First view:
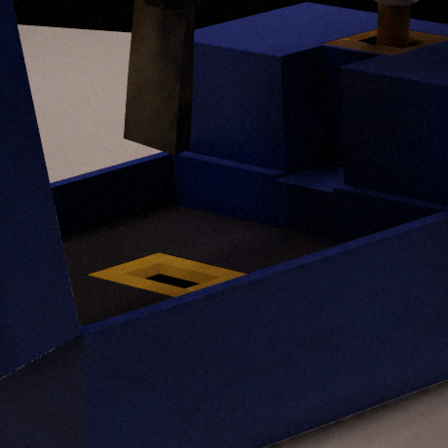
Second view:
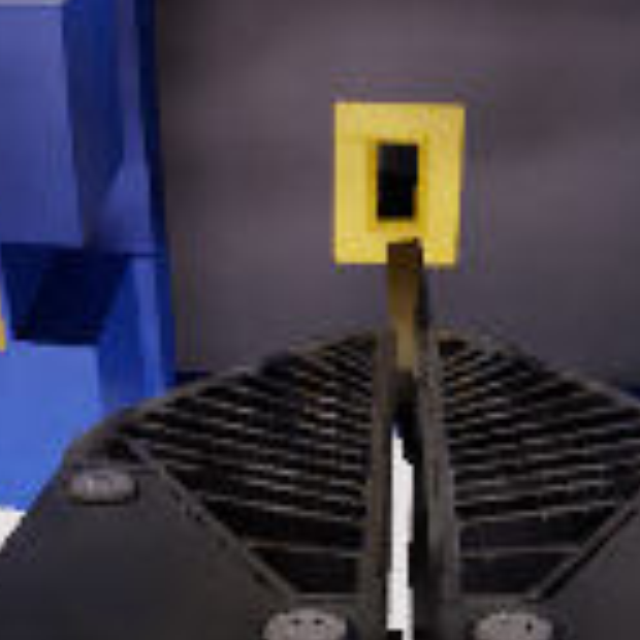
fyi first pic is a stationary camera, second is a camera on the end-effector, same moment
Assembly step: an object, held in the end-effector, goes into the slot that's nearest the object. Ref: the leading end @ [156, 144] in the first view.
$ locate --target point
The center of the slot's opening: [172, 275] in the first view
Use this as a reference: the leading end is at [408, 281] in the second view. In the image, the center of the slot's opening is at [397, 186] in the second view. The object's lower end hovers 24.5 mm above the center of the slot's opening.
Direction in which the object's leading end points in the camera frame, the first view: [-0.06, 0.92, 0.38]

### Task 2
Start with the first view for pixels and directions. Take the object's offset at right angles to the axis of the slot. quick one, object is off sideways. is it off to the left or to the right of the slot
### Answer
to the left

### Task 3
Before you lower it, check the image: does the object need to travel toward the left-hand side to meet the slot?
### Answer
No
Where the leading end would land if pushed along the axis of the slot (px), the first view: [163, 277]
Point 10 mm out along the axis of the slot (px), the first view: [169, 221]
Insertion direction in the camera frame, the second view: [0.04, -0.42, 0.91]
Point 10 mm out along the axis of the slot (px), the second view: [395, 221]

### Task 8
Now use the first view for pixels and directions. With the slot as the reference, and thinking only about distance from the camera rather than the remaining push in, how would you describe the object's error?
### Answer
Closer to the camera than the target
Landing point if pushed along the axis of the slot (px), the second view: [410, 188]
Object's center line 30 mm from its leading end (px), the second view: [408, 396]

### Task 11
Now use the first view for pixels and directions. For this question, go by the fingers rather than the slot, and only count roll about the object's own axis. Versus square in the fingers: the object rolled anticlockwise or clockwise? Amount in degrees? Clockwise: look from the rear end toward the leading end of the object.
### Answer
Anticlockwise, 9 deg

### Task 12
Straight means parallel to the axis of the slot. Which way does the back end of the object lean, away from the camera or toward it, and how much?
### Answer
Toward the camera, 7 degrees.
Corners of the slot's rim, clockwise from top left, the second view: [371, 139], [426, 141], [422, 232], [369, 230]

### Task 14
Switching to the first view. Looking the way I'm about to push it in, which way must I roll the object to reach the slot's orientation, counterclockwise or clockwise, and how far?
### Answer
Clockwise, 9°.
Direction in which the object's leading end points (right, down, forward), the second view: [0.03, -0.27, 0.96]
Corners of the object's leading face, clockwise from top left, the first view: [123, 138], [138, 132], [189, 149], [174, 155]

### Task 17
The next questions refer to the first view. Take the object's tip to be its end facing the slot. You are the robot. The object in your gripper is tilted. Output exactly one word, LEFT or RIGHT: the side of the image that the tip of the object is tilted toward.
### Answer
LEFT

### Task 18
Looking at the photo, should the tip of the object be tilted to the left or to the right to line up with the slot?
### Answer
To the right.
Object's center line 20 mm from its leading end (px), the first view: [162, 36]
